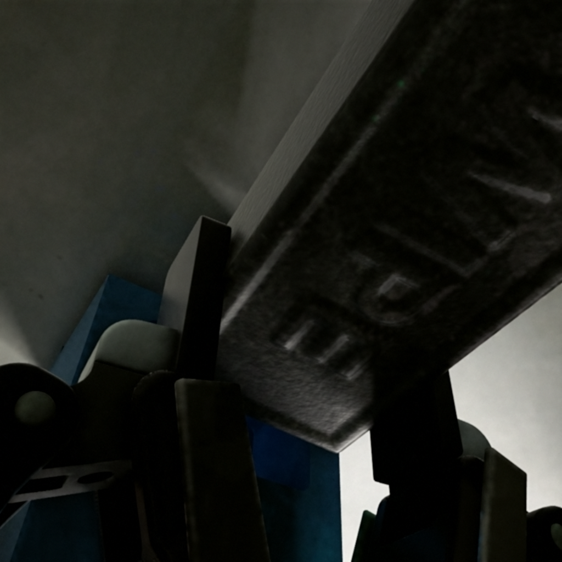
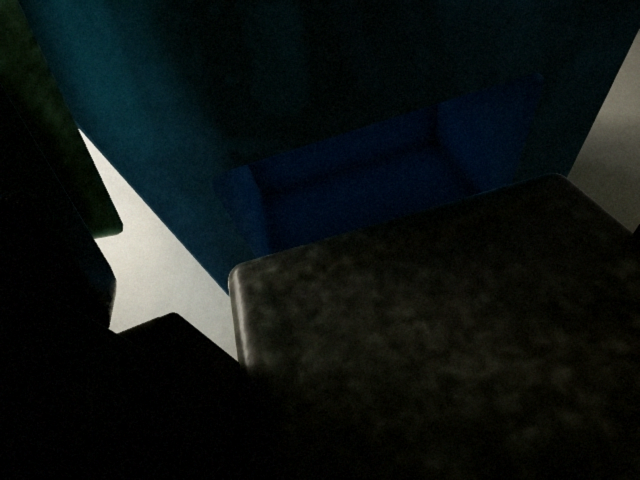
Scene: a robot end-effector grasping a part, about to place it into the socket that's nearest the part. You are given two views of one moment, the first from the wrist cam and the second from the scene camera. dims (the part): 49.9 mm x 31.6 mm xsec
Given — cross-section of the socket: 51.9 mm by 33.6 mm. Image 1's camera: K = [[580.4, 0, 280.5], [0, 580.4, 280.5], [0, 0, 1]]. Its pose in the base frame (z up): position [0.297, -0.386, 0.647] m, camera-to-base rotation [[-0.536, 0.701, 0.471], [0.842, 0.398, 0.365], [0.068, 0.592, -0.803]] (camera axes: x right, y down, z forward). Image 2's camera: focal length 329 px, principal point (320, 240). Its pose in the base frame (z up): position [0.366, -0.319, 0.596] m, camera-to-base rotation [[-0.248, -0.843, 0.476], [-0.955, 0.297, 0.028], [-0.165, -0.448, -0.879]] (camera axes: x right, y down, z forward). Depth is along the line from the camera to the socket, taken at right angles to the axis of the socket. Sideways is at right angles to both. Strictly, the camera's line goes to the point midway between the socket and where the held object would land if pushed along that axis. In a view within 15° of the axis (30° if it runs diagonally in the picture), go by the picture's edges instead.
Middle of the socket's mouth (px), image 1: (227, 403)
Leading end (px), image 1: (259, 369)
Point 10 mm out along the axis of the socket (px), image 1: (247, 386)
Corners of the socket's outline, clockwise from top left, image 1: (148, 317), (310, 382), (309, 493), (118, 431)
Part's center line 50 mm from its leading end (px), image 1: (374, 242)
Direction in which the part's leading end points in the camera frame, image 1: [-0.49, 0.61, 0.63]
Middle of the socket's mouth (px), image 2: (382, 203)
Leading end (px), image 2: (392, 271)
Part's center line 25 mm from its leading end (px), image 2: (472, 427)
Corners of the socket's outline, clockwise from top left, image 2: (205, 177), (548, 68), (499, 221), (276, 289)
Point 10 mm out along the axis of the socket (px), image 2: (402, 244)
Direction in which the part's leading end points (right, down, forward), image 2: [-0.27, -0.73, 0.62]
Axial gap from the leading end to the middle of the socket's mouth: 11.2 mm
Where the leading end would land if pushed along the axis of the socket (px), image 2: (372, 226)
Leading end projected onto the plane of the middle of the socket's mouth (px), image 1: (237, 389)

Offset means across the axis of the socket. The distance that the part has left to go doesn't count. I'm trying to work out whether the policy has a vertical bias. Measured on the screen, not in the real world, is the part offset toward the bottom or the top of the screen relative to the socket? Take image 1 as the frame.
Top

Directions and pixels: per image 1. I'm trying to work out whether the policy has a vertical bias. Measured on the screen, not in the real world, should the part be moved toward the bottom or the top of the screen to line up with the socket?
Bottom

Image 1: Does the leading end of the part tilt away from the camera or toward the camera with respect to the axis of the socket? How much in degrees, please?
Away, 1 deg

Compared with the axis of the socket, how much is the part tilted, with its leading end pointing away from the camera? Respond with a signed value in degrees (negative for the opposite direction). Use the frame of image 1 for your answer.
1

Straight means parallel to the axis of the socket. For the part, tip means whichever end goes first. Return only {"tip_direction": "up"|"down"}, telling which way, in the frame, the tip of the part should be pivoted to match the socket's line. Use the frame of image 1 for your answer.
{"tip_direction": "up"}

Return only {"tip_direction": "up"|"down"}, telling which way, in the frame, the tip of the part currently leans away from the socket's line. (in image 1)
{"tip_direction": "down"}

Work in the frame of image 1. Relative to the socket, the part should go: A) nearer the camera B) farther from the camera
A

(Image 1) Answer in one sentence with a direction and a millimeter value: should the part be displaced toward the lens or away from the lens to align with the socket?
It should be displaced 5.7 mm toward the lens.

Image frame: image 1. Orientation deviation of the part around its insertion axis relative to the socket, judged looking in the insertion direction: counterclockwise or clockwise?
clockwise

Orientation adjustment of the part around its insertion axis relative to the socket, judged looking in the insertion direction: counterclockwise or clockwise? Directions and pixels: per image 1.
counterclockwise
